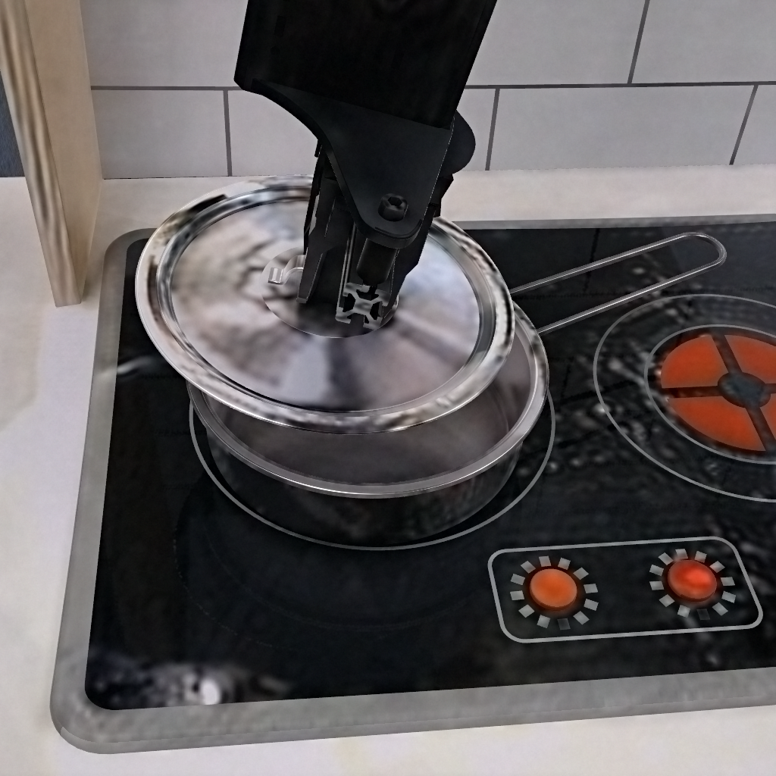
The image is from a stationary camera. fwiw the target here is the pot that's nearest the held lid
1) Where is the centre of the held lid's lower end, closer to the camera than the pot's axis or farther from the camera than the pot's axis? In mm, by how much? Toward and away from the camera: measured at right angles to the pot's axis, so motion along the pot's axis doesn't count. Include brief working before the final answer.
Leading end at (327, 298), pot at (368, 355)
Gap along the axis ≈ 15.3 mm
Pushed straight on, it lands at (327, 341)
Its miss has a component of 13.1 px farther from the camera
Scale that way ≈ 2.46 px/mm
Offset = 13.1 / 2.46 = 5.3 mm
Final answer: farther, 5.3 mm

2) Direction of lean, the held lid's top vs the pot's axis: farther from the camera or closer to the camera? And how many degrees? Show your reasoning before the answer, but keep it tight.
If it were straight, the held lid would be seen about 50° from end-on
It's seen about 49° from end-on
Its top leans 50 - 49 = 1° closer to the camera, so its leading end points farther from the camera
Final answer: closer, 1°
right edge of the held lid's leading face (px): (485, 317)
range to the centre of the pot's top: 29.8 cm
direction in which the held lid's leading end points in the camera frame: [-0.17, 0.68, 0.71]
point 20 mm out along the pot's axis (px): (370, 298)
